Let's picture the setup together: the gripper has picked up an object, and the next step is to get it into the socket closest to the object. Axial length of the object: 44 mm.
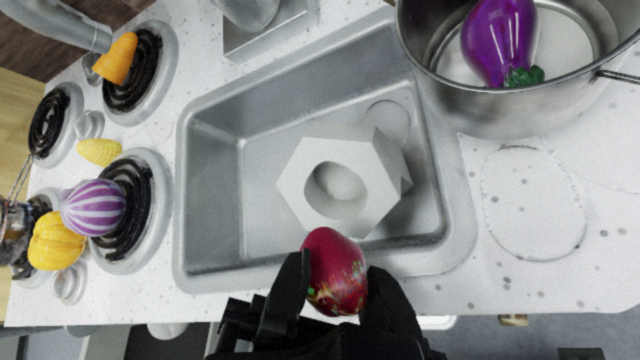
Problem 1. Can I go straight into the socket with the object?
Not yet. Tilt the object's back end 12.1 degrees to the left and 14.7 degrees further from the camera, pivoting on its leading end. Shift the object 0.0097 m to the left and 0.0242 m nearer to the camera. Then guide it straight in.
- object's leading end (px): [329, 258]
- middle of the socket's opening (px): [335, 191]
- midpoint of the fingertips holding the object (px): [333, 274]
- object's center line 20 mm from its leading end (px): [332, 278]
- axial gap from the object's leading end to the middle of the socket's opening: 0.0348 m
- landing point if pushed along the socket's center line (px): [339, 224]
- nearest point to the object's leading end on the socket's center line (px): [323, 222]
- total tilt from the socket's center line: 18.9 degrees
